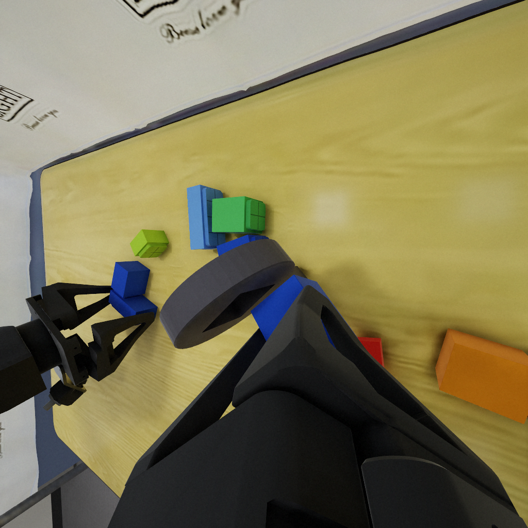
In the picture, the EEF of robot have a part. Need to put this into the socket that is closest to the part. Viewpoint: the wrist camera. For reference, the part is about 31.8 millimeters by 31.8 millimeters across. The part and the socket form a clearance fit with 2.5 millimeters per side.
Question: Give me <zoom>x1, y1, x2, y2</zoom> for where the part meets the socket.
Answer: <zoom>150, 190, 360, 400</zoom>
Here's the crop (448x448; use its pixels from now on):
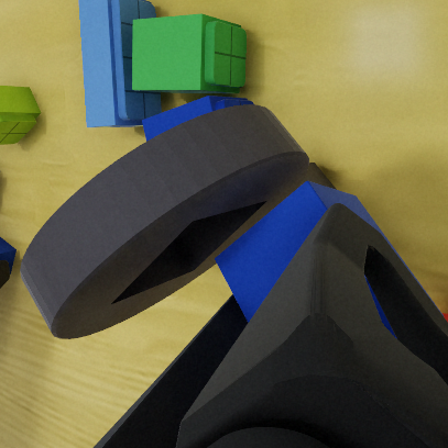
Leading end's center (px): (288, 225)
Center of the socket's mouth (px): (193, 249)
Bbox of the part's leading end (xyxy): [213, 179, 356, 260]
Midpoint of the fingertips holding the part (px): (305, 263)
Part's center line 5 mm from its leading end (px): (298, 240)
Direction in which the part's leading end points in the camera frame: [-0.47, -0.75, 0.46]
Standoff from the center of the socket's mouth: 11.1 mm
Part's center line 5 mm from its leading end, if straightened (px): (300, 240)
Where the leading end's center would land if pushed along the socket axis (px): (264, 193)
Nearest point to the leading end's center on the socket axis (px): (215, 282)
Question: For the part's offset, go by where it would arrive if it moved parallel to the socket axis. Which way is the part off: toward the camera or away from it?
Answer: Toward the camera, 5.0 mm.
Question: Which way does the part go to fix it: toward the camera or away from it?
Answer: Away from the camera, 5.0 mm.
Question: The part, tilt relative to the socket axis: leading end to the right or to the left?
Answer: Right
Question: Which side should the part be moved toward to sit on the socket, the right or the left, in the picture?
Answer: left
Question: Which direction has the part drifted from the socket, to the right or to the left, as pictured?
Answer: It has drifted to the right.
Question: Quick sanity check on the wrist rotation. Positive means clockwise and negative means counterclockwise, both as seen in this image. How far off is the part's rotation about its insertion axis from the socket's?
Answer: 7°
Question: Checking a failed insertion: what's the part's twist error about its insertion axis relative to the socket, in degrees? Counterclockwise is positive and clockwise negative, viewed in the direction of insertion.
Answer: -7°
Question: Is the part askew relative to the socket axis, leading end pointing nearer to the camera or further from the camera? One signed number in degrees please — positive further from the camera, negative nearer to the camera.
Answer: 10
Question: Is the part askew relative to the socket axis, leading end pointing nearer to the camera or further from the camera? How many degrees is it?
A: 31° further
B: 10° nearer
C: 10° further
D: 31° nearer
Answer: C
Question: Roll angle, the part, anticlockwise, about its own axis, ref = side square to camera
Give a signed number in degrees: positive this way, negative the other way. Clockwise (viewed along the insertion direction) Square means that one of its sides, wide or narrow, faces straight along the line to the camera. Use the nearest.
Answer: 21
